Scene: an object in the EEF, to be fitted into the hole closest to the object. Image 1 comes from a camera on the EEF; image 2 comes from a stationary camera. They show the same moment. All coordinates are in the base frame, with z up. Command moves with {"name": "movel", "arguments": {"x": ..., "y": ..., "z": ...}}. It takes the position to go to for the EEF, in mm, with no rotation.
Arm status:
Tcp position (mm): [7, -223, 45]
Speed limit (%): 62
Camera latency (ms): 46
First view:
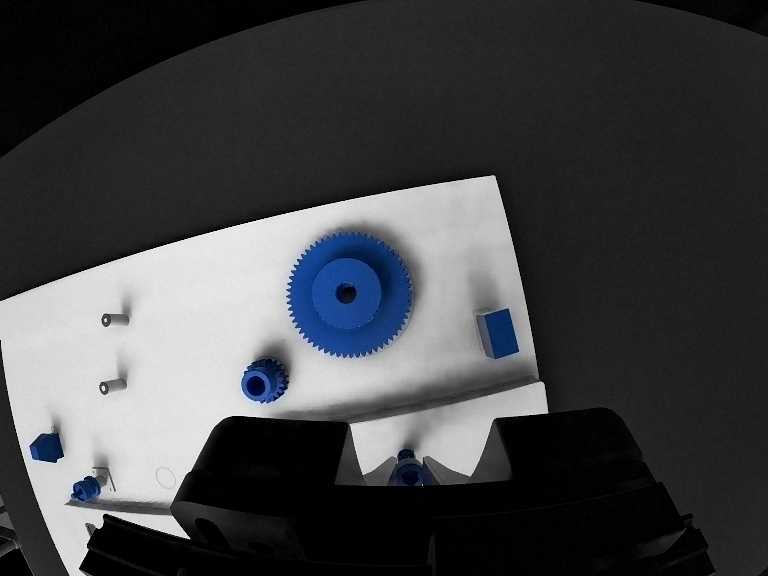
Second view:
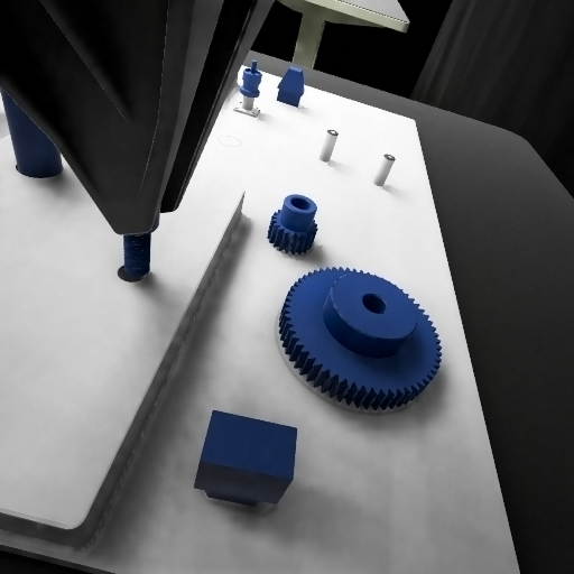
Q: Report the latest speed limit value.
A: 62%
